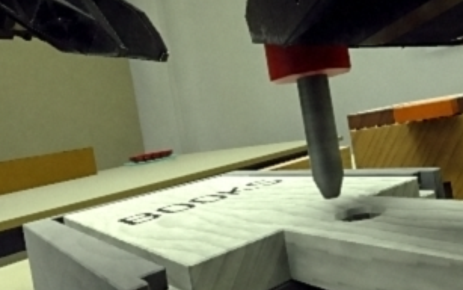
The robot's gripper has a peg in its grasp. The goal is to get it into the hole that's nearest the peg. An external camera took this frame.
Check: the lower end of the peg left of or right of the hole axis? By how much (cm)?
left, 0.5 cm

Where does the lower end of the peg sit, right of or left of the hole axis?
left

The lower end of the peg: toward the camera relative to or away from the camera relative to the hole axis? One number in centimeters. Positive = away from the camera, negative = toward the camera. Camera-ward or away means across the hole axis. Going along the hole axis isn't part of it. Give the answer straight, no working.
0.6

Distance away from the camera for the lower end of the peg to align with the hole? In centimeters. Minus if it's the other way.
-0.6
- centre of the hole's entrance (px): [360, 213]
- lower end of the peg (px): [332, 197]
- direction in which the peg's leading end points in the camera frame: [0.17, 0.99, -0.02]
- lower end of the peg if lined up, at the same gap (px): [358, 200]
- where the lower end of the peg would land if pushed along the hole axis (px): [334, 209]
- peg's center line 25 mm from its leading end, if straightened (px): [309, 65]
